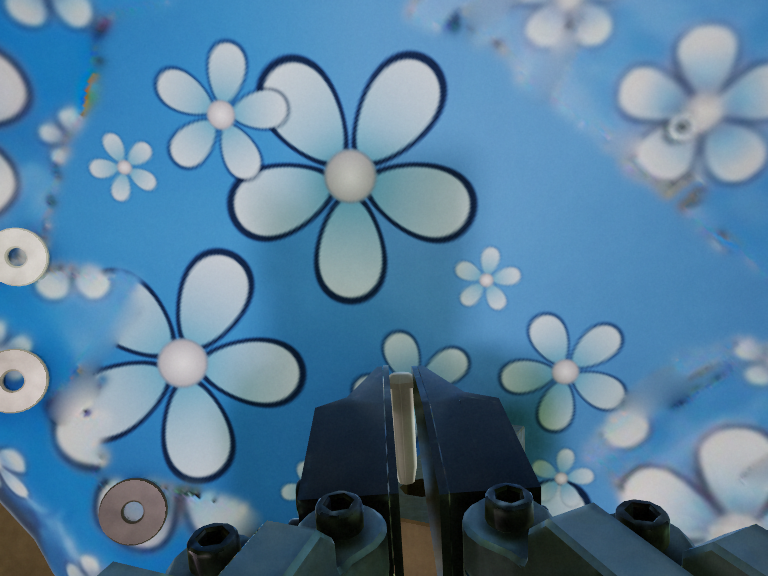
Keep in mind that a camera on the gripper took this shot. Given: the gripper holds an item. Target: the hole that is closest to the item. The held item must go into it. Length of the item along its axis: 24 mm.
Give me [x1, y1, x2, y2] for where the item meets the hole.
[300, 320, 500, 520]
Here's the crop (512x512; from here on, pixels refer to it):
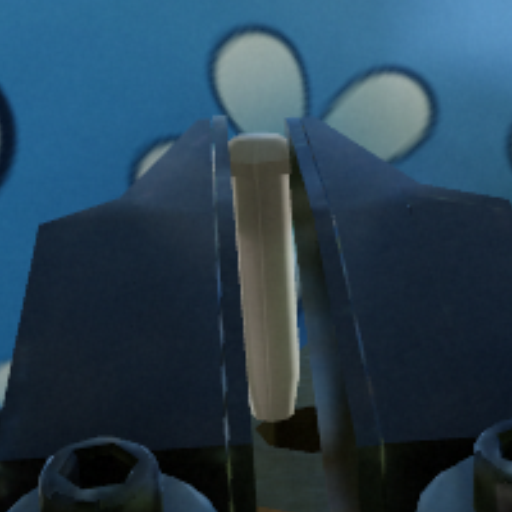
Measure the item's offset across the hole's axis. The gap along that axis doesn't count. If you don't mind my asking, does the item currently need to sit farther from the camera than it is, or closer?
farther
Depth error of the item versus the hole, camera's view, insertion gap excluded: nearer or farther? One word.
nearer
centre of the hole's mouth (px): (313,428)
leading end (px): (272,413)
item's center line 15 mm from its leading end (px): (263,238)
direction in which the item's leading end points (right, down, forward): [0.06, 1.00, 0.07]
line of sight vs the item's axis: 68 degrees
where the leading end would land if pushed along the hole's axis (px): (274,444)
